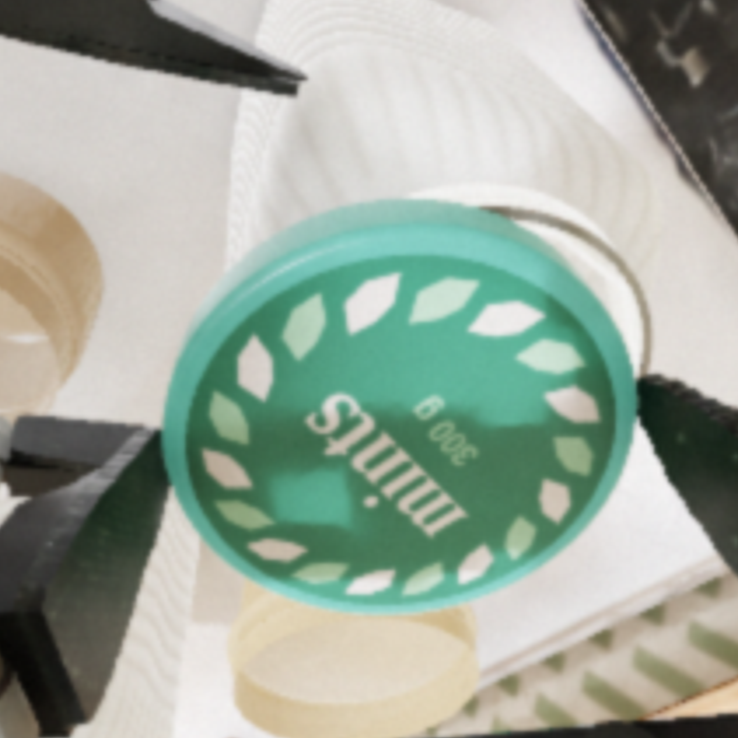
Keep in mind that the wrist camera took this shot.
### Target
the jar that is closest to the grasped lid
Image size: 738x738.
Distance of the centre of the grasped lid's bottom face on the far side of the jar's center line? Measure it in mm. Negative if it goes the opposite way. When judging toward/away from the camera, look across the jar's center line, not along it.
-11
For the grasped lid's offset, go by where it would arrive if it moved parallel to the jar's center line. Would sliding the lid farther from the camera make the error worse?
No
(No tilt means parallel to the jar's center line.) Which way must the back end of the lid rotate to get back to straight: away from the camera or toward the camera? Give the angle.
Away from the camera, 6°
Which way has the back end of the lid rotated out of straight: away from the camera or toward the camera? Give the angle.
Toward the camera, 6°
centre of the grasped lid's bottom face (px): (394, 424)
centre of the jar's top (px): (461, 394)
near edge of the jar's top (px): (421, 218)
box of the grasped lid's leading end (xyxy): [170, 198, 616, 577]
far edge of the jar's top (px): (489, 515)
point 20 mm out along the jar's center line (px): (481, 454)
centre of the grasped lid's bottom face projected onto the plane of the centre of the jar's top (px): (384, 376)
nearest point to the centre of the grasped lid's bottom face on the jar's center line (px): (477, 442)
